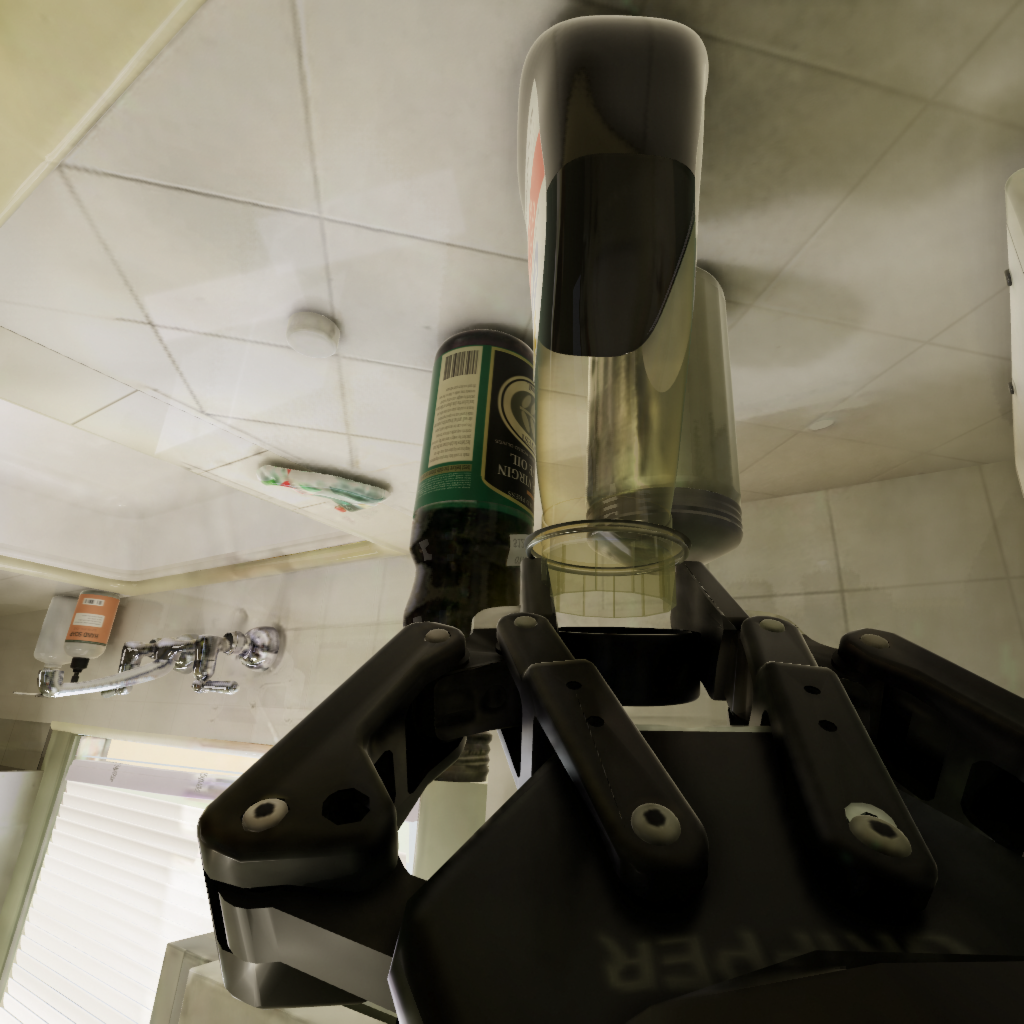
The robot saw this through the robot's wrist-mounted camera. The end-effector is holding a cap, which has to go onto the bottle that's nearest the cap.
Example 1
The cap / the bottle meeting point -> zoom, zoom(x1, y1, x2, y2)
zoom(420, 460, 720, 760)
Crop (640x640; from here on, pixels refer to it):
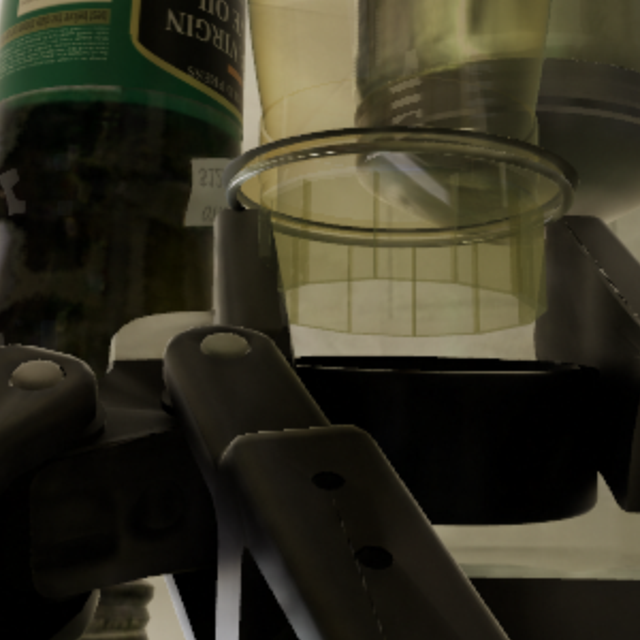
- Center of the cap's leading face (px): [424, 362]
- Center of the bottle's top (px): [396, 310]
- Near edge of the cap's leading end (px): [426, 371]
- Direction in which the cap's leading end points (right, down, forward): [0.02, -0.99, 0.15]
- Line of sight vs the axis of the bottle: 78.2 deg
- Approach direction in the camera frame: [0.05, -0.93, 0.35]
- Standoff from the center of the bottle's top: 5.3 mm
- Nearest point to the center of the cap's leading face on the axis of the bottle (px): [396, 354]
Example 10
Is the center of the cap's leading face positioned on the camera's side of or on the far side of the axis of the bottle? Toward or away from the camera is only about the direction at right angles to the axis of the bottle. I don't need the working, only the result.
Far side
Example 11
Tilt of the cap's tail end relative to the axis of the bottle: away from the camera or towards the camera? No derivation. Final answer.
Away
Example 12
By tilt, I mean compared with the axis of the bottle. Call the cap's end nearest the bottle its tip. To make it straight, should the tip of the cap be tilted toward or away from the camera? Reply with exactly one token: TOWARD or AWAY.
AWAY
